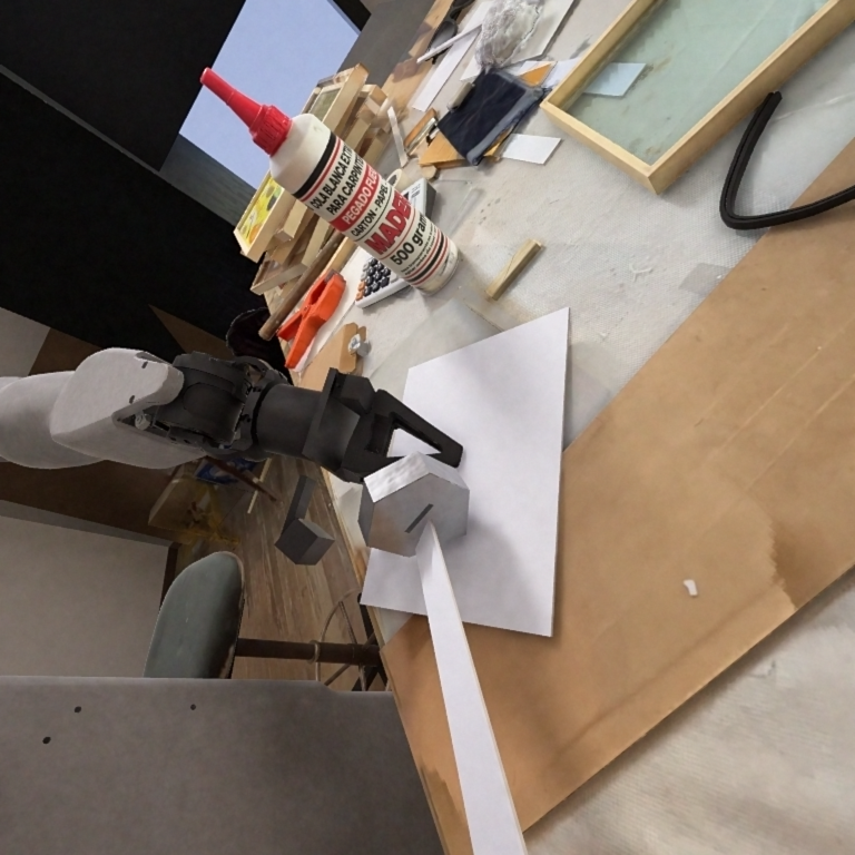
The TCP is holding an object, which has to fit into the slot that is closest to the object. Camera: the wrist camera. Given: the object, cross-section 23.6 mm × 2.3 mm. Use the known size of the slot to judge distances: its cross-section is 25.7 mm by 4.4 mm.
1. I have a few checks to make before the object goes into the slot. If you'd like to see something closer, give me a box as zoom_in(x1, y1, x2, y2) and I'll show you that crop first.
zoom_in(330, 470, 520, 660)
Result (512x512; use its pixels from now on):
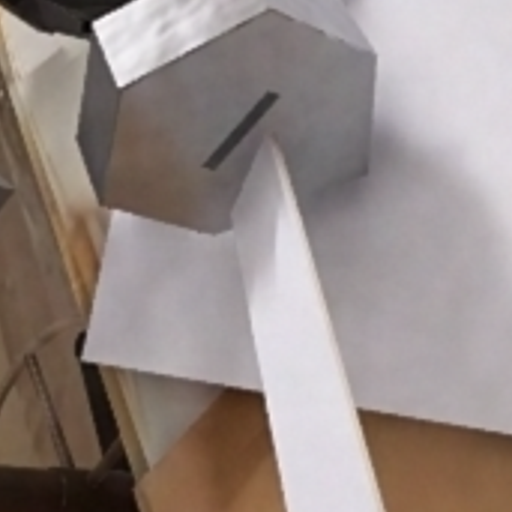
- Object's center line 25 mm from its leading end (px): (267, 236)
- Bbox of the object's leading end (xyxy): [230, 130, 276, 216]

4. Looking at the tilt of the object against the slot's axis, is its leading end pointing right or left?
Right
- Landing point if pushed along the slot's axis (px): (244, 155)
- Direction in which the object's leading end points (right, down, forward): [-0.14, -0.32, 0.94]

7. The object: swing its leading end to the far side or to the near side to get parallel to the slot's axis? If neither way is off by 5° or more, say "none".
Near side

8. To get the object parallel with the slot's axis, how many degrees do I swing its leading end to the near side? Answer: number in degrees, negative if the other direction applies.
21
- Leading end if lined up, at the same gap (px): (250, 149)
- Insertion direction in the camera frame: [-0.37, -0.56, 0.74]
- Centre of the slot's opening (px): (240, 131)

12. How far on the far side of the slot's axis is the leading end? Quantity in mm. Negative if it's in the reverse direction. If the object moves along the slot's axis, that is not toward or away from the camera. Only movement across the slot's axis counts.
8.7

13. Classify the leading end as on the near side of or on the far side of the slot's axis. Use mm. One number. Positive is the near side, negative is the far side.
-8.7

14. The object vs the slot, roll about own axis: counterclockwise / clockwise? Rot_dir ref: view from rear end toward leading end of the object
Counterclockwise
